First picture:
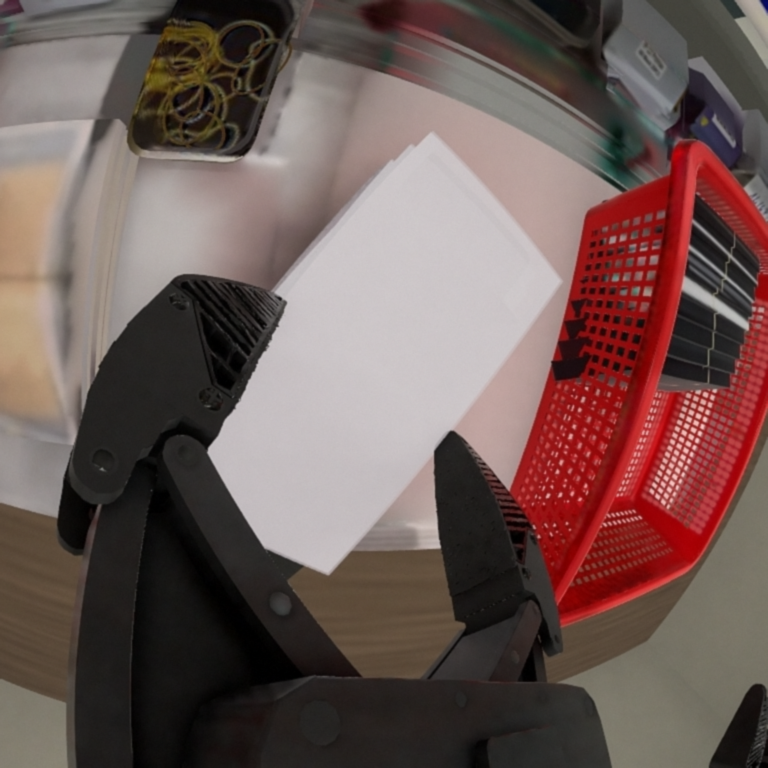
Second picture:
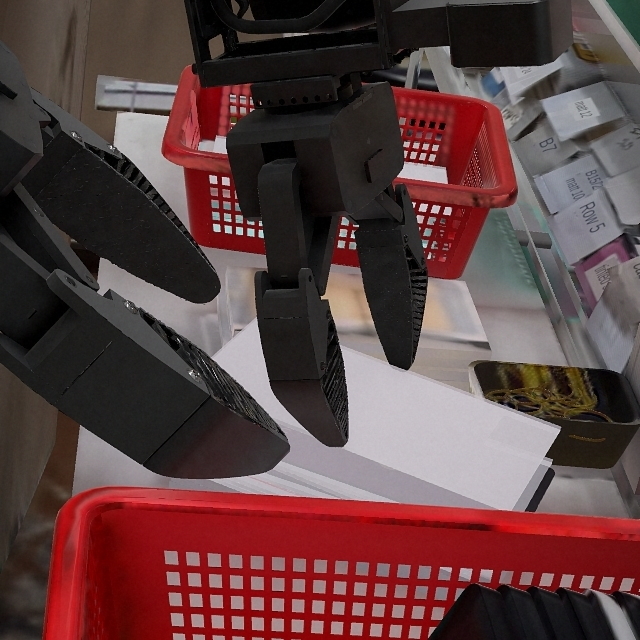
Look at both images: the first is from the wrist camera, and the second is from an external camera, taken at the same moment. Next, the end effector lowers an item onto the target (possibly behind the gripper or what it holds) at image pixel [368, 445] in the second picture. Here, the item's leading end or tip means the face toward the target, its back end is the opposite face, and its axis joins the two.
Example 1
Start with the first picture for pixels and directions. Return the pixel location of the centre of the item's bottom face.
(372, 375)
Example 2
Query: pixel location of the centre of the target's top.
(361, 361)
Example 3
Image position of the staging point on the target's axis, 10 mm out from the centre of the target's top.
(367, 367)
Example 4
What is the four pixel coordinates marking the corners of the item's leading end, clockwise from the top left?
(430, 132), (560, 281), (327, 572), (156, 487)
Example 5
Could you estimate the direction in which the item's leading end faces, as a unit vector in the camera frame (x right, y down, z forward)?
[-0.31, -0.28, 0.91]
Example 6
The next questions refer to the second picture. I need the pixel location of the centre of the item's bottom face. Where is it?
(374, 408)
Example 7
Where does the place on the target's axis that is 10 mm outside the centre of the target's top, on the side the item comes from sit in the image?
(371, 428)
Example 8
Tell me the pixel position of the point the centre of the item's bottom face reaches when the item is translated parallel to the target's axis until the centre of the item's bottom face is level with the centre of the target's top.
(367, 443)
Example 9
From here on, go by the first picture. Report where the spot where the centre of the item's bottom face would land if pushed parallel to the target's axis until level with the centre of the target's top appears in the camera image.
(359, 361)
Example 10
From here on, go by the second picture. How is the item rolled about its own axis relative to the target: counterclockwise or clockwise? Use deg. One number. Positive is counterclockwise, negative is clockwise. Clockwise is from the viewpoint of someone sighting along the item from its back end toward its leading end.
-1
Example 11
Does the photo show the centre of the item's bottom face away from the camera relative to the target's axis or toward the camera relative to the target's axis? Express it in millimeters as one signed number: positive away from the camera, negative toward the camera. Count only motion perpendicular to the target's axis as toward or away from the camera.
+0.9
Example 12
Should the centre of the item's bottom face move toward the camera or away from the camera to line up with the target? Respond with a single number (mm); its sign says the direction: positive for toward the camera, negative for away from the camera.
+0.9
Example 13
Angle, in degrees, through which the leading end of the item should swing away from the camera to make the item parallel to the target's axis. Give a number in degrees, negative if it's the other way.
-1
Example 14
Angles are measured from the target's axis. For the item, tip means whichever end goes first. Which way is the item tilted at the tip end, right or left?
Left
